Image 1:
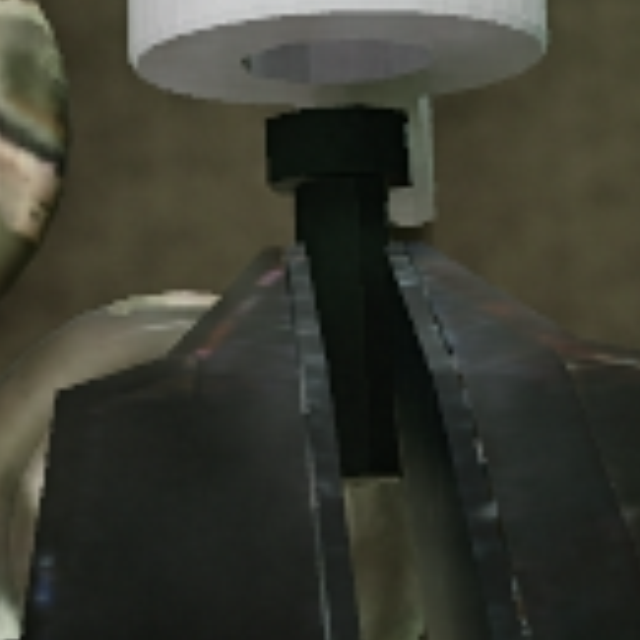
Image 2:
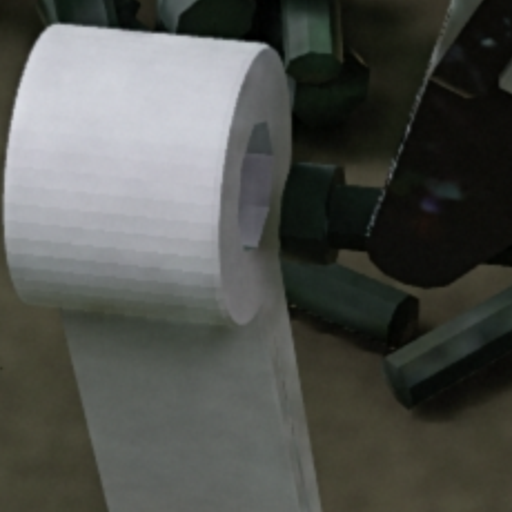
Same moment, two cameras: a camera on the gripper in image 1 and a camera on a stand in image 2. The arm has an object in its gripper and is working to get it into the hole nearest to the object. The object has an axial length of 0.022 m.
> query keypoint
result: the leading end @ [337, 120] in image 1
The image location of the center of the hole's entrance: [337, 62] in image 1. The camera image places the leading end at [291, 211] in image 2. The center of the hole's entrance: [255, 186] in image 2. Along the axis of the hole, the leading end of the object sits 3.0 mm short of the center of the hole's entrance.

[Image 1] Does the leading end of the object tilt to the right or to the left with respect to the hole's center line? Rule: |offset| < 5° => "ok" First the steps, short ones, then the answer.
Leading end at [337, 120]
20 mm back along its center line: [354, 453]
If it were straight, that would be at [351, 453]
The difference has a component of 3.3 px to the right
At about 17.05 px/mm, that's 3.3 / 17.05 = 0.2 mm
Its tail end leans asin(0.2 / 20) = 1° that way, so its leading end points to the left
=> ok
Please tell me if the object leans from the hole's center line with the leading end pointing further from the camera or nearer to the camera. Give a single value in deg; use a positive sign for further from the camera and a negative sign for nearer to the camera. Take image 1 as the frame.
0
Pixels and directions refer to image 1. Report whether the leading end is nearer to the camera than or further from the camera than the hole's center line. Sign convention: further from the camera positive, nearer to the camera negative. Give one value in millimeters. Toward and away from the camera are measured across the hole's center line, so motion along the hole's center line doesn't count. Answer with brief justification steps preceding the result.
Image 1: leading end at [337, 120], hole at [337, 62]
Image 2: leading end at [291, 211], hole at [255, 186]
Let g be the gap along the axis, d the offset away from image 1's camera, and s the offset to the right in image 1
s ≈ -0.2 mm
In image 1 it looks 3.5 mm out along the axis: 0.97 g + 0.23 d = 3.5
In image 2 it looks 1.9 mm across the axis (down is positive): 0.7 d - 0.71 s = 1.9
Solving: g = 3.0 mm, d = 2.5 mm
=> 2.5
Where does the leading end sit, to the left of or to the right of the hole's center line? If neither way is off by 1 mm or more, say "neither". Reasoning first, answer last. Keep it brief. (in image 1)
Leading end at [337, 120], hole at [337, 62]
Gap along the axis ≈ 3.0 mm
Pushed straight in, it lands at [335, 71]
Its miss has a component of 2.6 px to the left
Scale that way ≈ 16.53 px/mm
Offset = 2.6 / 16.53 = 0.2 mm
=> neither
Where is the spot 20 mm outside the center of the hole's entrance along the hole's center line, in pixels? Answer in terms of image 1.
[351, 397]
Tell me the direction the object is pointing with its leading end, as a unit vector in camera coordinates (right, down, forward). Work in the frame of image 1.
[-0.03, -0.97, 0.23]
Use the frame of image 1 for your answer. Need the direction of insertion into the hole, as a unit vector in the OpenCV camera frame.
[-0.02, -0.97, 0.24]
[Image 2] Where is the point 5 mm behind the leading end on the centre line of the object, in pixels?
[346, 217]
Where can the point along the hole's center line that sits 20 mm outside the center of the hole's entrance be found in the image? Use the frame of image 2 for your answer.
[477, 208]
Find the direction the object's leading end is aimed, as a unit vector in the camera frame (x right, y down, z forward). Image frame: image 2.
[-0.97, -0.10, 0.22]
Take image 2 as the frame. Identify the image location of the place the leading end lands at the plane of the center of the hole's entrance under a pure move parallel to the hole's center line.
[258, 208]
